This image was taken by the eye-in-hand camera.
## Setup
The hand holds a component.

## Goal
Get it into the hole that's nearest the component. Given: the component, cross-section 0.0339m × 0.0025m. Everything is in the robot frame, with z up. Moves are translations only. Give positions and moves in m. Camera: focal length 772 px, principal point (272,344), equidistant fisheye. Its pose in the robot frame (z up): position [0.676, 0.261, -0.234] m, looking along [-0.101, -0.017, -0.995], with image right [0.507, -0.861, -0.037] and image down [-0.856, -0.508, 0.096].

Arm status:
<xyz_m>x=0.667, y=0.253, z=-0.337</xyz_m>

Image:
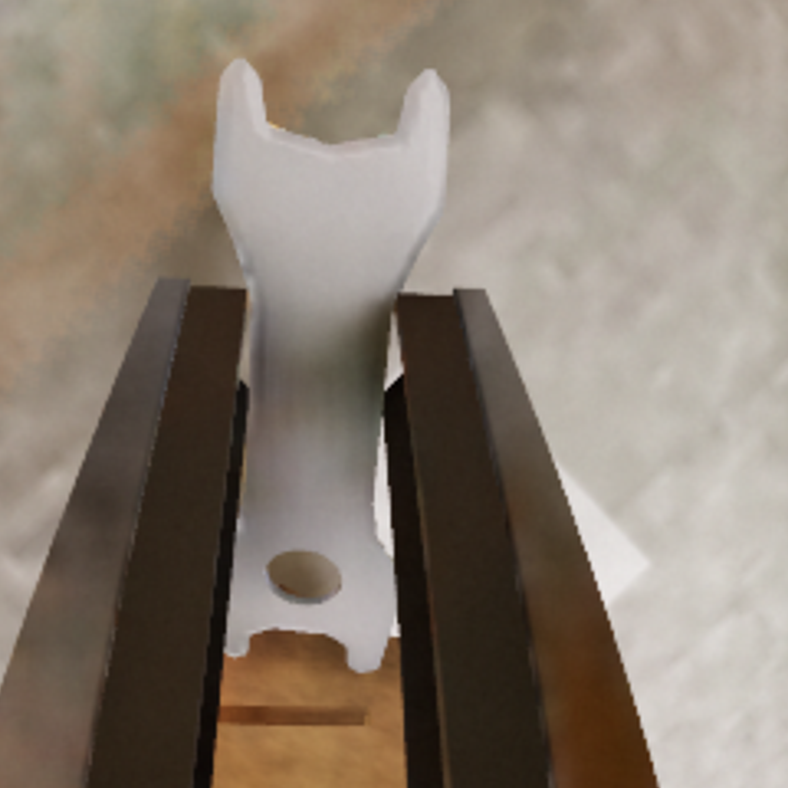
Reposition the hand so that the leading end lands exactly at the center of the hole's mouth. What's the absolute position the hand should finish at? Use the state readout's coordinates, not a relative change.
x=0.659, y=0.252, z=-0.329
